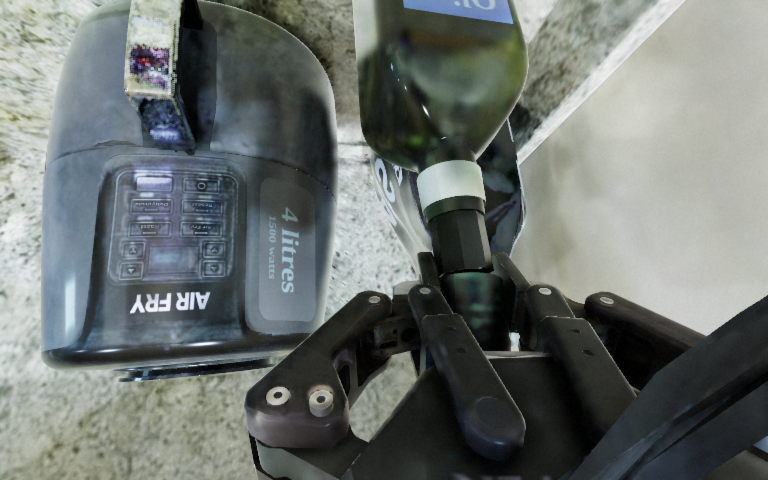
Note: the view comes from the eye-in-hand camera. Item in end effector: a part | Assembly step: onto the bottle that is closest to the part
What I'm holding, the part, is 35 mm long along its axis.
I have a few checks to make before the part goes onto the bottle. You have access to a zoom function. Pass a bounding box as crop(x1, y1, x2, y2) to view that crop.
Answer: crop(420, 230, 540, 350)
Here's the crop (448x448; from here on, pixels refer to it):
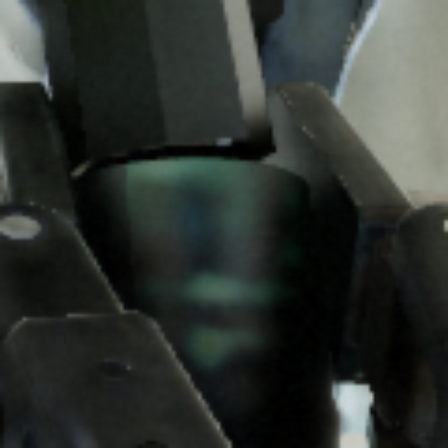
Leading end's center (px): (175, 197)
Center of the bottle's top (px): (167, 165)
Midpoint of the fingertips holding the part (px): (148, 151)
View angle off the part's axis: 74°
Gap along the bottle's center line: 4.0 mm
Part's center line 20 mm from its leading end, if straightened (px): (203, 368)

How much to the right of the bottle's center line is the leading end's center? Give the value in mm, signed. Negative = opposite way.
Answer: 0.3

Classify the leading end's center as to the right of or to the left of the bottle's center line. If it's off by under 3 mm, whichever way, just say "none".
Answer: none

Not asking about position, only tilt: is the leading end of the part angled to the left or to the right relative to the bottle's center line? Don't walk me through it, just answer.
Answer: Right

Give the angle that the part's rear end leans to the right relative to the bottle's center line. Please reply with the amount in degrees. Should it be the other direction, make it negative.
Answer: -4

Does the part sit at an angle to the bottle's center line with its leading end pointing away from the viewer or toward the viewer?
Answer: Away

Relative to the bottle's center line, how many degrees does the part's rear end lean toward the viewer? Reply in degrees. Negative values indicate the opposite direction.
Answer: 6

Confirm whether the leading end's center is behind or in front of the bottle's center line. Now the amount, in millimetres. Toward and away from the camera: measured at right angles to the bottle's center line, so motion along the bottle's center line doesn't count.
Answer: Unclear from this view: somewhere between 7.0 mm in front and 3.0 mm behind. I'd look again from closer, or from another side.
